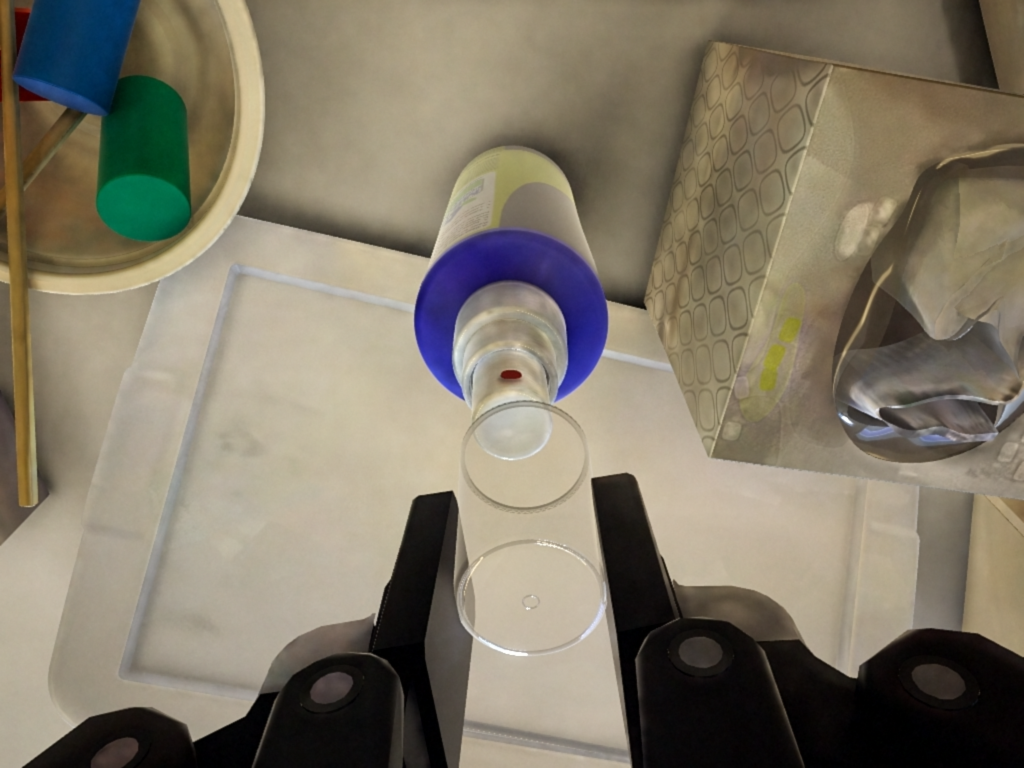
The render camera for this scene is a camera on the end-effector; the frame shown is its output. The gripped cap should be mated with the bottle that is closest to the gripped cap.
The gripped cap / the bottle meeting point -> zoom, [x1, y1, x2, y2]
[350, 300, 710, 660]
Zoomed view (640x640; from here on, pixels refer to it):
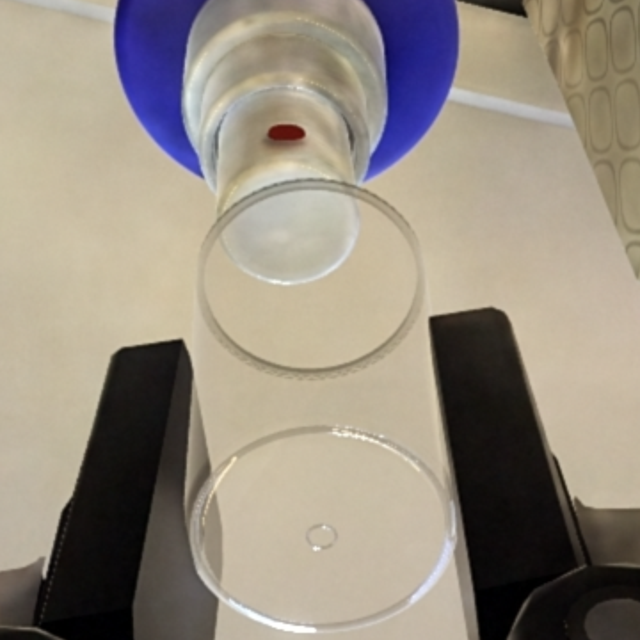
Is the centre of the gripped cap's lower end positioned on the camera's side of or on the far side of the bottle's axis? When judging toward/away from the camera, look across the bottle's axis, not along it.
Camera's side
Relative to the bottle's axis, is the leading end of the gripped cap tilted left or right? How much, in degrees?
1° left
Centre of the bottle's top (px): [287, 226]
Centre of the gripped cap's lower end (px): [310, 280]
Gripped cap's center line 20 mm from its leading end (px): [315, 401]
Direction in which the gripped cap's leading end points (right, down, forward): [-0.01, -0.44, 0.90]
